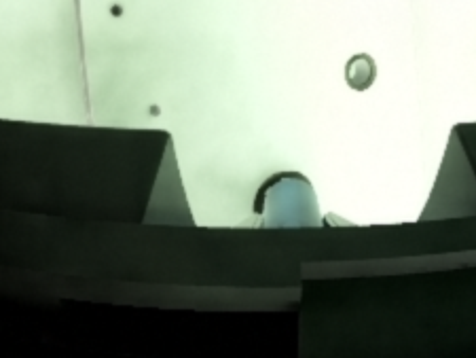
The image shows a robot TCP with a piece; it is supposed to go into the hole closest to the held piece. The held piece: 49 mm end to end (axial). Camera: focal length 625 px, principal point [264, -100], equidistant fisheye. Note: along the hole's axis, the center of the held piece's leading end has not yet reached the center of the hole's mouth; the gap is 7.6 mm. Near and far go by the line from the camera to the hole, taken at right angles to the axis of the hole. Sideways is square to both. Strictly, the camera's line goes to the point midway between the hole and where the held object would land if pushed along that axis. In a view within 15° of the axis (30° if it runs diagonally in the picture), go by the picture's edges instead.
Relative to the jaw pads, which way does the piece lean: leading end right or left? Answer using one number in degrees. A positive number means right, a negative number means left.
0
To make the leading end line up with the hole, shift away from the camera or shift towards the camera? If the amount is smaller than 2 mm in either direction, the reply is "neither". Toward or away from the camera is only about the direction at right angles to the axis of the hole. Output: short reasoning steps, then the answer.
Leading end at [291, 203], hole at [285, 204]
Gap along the axis ≈ 7.6 mm
Pushed straight in, it lands at [279, 196]
Its miss has a component of 8.9 px towards the camera
Scale that way ≈ 2.71 px/mm
Offset = 8.9 / 2.71 = 3.3 mm
Final answer: Away
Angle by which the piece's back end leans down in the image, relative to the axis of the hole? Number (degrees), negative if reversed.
+14
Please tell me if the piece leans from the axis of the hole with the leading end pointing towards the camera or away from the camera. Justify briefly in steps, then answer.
Leading end at [291, 203]
20 mm back along its center line: [292, 223]
If it were straight, that would be at [326, 222]
The difference has a component of 23.5 px towards the camera
At about 2.99 px/mm, that's 23.5 / 2.99 = 7.9 mm
Its back end leans asin(7.9 / 20) = 23° that way, so its leading end points away from the camera
Final answer: Away
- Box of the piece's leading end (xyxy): [264, 178, 318, 228]
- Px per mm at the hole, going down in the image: 3.2
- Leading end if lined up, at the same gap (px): [297, 211]
